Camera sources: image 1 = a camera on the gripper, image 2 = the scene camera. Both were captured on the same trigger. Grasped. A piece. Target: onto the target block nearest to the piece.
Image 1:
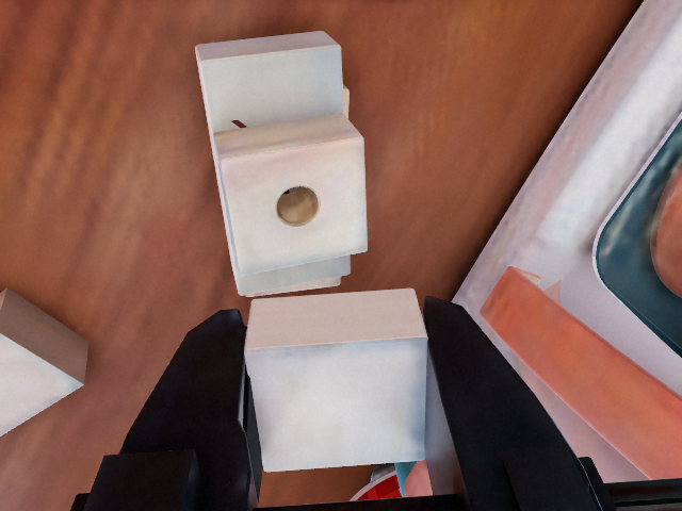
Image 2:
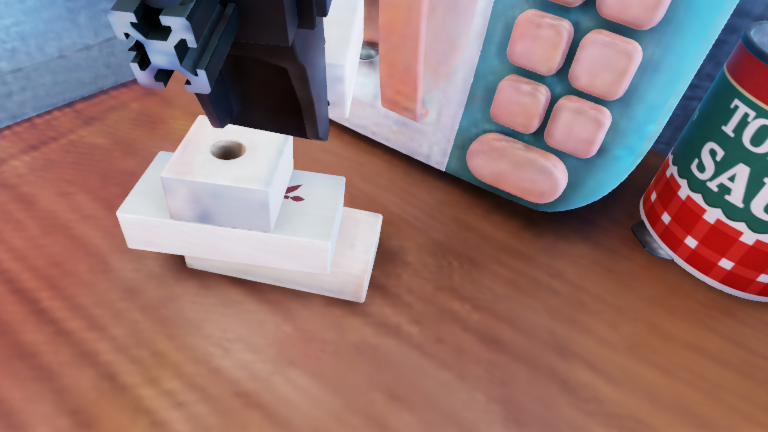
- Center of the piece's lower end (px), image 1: [337, 354]
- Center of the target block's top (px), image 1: [300, 209]
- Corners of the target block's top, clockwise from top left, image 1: [219, 159], [364, 136], [368, 252], [240, 277]
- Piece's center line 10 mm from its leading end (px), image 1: [339, 388]
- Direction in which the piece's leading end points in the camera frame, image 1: [-0.05, -0.50, 0.87]
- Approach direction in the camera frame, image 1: [-0.27, -0.52, 0.81]
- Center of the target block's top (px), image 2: [231, 149]
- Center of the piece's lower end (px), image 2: [297, 69]
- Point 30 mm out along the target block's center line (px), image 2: [219, 47]
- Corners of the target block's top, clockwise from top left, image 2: [198, 113], [293, 127], [270, 190], [158, 175]
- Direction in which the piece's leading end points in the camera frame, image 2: [-0.04, 0.56, 0.82]
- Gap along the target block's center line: 27.1 mm
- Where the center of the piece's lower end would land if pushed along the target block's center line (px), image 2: [297, 158]
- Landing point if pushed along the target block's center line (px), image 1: [306, 279]
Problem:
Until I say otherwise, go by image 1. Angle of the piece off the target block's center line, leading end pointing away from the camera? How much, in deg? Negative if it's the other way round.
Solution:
7
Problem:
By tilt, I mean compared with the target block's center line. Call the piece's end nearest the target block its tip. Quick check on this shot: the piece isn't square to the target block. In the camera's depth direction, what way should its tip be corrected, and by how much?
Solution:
Toward the camera, 7°
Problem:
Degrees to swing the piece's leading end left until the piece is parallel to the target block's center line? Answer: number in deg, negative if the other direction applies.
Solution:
11
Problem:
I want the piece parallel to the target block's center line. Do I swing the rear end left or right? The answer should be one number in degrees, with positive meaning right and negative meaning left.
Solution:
11
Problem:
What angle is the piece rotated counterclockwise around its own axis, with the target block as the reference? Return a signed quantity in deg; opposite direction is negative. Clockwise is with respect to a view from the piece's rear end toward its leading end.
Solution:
-1
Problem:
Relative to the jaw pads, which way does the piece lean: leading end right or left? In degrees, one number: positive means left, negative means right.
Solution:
0
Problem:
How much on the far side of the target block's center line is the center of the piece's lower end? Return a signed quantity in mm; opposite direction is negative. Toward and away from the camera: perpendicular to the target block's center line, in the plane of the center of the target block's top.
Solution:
18.0
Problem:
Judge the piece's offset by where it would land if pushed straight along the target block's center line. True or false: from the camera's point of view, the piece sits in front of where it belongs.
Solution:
False
